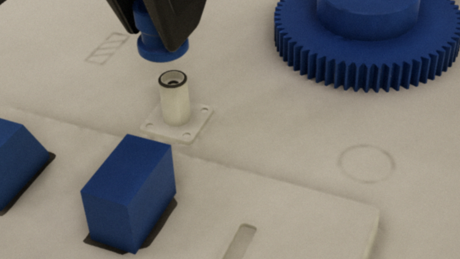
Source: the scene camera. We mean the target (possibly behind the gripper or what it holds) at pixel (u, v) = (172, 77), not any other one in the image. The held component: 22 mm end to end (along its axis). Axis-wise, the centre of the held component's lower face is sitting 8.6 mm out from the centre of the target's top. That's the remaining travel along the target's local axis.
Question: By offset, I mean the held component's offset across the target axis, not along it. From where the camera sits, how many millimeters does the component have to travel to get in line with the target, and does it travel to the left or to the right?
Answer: 2 mm, to the right
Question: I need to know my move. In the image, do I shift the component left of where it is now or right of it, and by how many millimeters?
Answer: Right of it, 2 mm
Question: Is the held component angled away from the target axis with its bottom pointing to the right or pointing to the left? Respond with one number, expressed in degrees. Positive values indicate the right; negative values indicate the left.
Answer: 0
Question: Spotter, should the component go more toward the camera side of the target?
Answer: Yes
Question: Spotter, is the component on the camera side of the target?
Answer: No
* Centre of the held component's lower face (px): (163, 48)
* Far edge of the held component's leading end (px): (161, 34)
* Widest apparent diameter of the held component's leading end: 51 px
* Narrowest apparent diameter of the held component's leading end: 28 px
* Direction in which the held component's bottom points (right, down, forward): [0.06, 0.78, 0.62]
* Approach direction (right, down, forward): [0.07, 0.79, 0.61]
